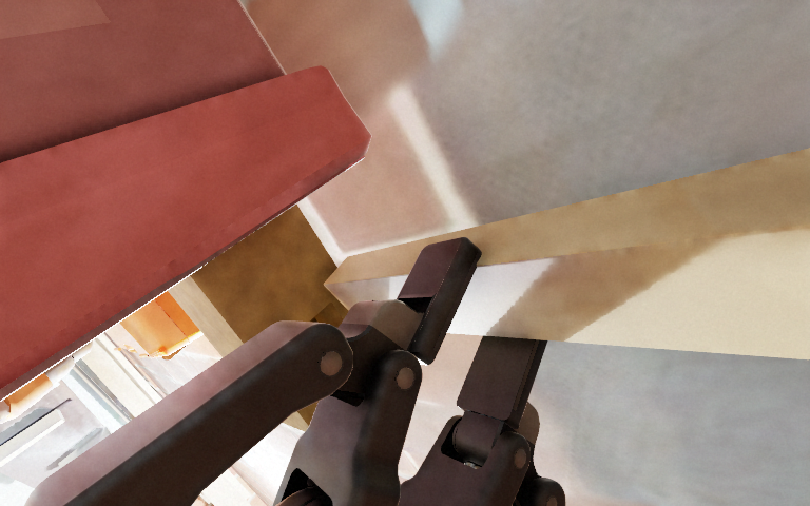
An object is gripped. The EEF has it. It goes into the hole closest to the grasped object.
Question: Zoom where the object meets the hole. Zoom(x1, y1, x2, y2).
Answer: zoom(200, 96, 610, 506)
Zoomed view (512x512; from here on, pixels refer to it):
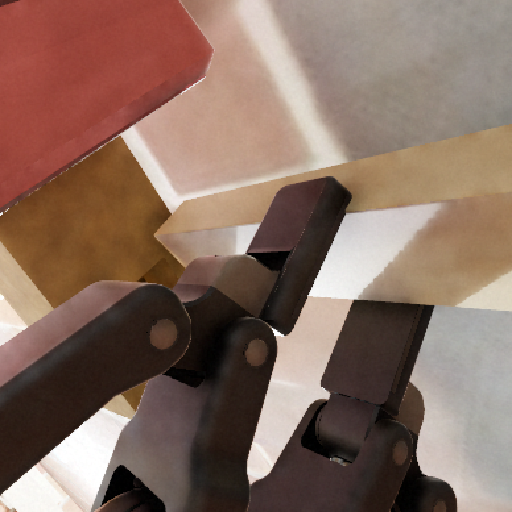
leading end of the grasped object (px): (194,244)
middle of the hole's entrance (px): (167,310)
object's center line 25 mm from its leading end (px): (225,242)
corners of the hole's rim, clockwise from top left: (120,296), (163,256), (208,323), (171,366)
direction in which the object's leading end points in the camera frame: [-0.58, 0.11, 0.81]
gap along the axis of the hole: 11.9 mm
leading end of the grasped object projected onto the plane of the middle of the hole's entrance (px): (178,246)
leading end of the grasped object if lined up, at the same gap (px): (183,311)
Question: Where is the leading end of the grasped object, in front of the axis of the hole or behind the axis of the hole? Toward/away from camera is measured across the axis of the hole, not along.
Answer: behind
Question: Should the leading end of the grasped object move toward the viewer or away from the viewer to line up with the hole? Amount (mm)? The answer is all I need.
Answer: 5.5 mm toward
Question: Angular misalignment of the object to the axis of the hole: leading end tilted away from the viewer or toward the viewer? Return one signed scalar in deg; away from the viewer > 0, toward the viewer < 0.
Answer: 7
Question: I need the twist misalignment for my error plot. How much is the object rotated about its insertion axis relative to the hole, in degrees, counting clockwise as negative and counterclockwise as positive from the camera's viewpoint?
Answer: 9°
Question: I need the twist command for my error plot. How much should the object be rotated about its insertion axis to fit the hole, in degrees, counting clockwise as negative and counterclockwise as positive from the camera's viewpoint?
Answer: -9°
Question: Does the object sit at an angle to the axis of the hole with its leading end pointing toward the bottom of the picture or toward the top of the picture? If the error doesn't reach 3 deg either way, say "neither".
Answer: neither
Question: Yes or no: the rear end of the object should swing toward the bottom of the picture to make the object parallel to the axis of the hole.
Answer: no
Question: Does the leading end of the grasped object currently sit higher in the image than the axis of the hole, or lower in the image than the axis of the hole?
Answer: higher
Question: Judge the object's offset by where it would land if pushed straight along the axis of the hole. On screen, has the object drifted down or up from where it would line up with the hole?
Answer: Up
